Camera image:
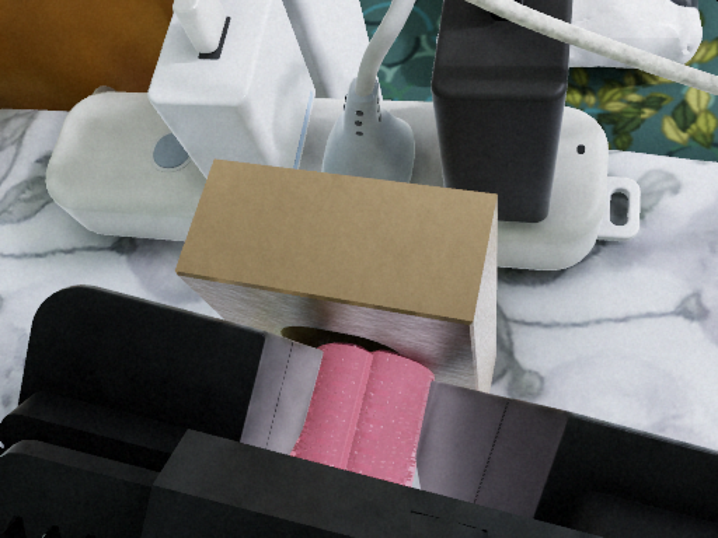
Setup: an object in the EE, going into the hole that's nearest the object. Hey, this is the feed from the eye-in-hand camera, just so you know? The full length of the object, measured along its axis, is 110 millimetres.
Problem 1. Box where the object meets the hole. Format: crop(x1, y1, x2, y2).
crop(180, 188, 530, 538)
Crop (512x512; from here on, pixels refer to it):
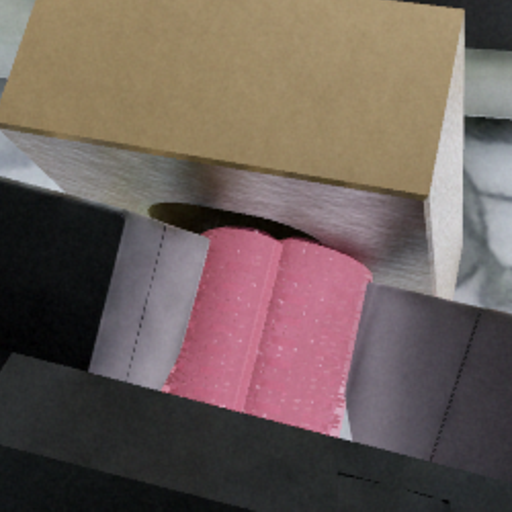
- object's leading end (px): (287, 253)
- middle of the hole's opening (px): (239, 235)
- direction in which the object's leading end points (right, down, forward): [0.24, -0.90, 0.36]

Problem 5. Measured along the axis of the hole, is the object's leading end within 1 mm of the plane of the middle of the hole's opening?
yes
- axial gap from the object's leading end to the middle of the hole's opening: 0.5 mm
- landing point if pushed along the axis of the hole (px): (288, 249)
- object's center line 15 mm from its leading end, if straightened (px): (265, 347)

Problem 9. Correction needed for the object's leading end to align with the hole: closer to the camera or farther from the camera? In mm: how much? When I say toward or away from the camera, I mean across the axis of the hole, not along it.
1.7 mm closer

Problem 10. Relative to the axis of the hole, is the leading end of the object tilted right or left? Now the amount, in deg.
1° right

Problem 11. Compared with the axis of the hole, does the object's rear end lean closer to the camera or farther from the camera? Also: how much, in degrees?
1° closer

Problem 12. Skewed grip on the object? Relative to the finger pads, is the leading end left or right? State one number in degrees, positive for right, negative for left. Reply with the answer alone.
0
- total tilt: 1°
